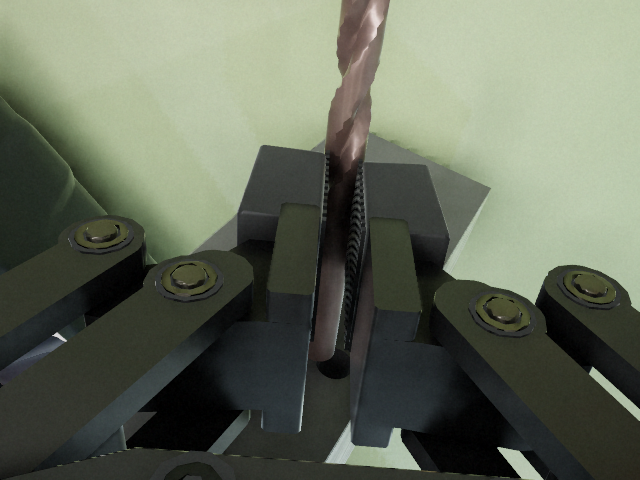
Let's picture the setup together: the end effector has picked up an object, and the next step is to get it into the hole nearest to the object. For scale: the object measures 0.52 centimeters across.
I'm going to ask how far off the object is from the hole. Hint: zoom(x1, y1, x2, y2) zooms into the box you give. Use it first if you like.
zoom(170, 170, 430, 430)
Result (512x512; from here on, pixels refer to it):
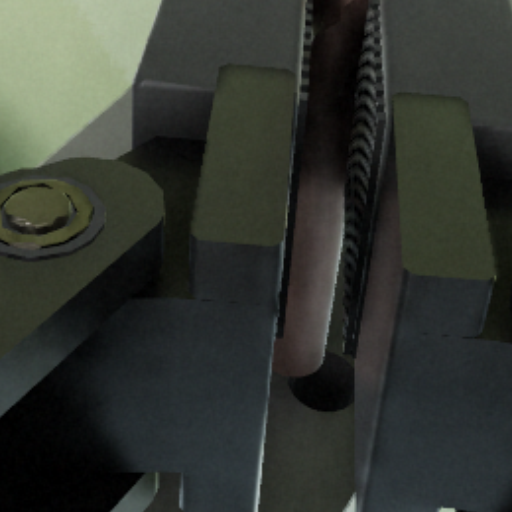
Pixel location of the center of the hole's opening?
(323, 380)
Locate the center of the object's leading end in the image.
(291, 353)
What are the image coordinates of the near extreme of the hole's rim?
(314, 410)
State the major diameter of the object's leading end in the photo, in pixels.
65 px
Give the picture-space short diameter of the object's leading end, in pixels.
46 px
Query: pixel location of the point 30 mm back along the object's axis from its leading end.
(336, 30)
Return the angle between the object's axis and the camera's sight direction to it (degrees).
45°
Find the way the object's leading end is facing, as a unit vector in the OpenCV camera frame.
[-0.10, 0.82, 0.56]
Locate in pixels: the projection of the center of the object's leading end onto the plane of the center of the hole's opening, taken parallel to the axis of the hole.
(288, 366)
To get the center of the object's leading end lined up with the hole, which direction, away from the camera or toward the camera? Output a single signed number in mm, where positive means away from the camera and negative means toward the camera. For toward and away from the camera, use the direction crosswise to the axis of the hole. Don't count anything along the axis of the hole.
-0.3
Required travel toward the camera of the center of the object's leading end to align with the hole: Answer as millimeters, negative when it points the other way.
0.3
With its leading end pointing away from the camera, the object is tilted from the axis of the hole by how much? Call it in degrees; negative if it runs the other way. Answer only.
-7
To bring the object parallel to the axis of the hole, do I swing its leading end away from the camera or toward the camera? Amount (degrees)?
away, 7°
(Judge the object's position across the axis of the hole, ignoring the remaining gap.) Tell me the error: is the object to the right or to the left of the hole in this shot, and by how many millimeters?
To the left, 3.1 millimeters
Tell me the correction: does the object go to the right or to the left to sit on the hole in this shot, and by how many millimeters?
To the right, 3.1 millimeters
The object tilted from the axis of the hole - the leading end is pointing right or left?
right
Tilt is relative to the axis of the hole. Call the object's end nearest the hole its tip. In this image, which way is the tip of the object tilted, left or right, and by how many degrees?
Right, 6 degrees
